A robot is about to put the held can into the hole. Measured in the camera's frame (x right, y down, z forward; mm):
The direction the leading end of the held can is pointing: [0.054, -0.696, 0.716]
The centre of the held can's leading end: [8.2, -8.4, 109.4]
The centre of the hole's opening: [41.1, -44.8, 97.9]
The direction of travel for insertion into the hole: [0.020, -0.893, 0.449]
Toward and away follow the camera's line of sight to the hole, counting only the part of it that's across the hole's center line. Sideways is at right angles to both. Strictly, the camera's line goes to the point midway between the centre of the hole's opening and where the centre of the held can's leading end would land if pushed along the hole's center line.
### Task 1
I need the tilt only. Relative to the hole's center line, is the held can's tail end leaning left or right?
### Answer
Right
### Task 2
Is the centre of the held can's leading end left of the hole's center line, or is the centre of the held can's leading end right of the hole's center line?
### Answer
Left
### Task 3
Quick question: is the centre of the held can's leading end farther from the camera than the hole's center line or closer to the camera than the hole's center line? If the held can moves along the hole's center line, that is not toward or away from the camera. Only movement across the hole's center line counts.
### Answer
Farther
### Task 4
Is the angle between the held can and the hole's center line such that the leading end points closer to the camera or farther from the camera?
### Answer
Farther
